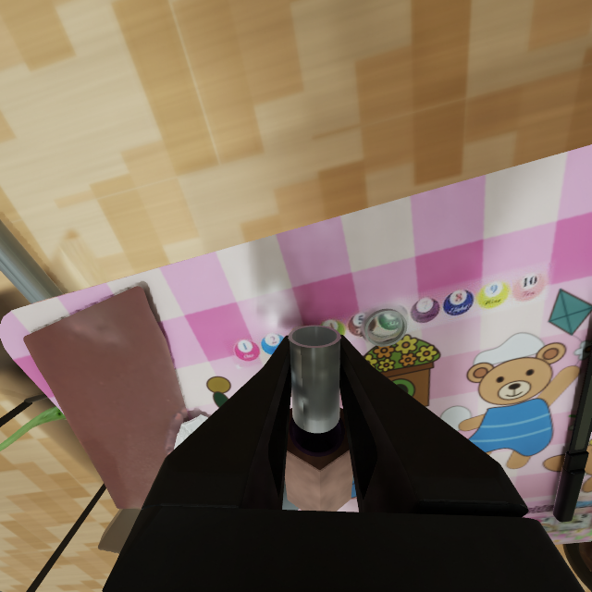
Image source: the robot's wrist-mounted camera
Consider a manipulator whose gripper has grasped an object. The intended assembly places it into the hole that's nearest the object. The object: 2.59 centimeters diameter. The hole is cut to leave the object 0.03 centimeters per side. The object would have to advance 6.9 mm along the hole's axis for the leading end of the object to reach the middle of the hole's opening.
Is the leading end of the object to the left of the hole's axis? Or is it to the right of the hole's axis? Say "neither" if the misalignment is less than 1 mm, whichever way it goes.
neither

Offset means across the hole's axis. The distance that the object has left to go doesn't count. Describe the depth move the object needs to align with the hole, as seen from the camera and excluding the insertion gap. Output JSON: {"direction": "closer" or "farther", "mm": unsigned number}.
{"direction": "closer", "mm": 3.5}

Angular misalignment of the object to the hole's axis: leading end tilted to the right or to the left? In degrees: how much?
0 degrees

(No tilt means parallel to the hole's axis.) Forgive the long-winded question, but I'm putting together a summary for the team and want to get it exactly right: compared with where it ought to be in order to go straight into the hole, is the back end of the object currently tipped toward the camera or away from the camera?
Away

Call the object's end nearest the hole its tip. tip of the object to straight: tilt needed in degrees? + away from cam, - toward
+7°

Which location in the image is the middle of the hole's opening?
(316, 427)

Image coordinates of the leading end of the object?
(315, 412)

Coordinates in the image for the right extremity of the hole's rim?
(340, 428)

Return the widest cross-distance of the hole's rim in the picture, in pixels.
49 px

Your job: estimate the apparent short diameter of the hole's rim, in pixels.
45 px

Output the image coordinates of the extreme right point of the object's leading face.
(339, 413)

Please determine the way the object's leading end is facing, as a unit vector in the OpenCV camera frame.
[0.04, 0.97, 0.26]

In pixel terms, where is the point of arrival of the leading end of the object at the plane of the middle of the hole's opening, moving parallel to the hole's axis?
(316, 421)

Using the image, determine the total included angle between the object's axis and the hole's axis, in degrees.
7 degrees
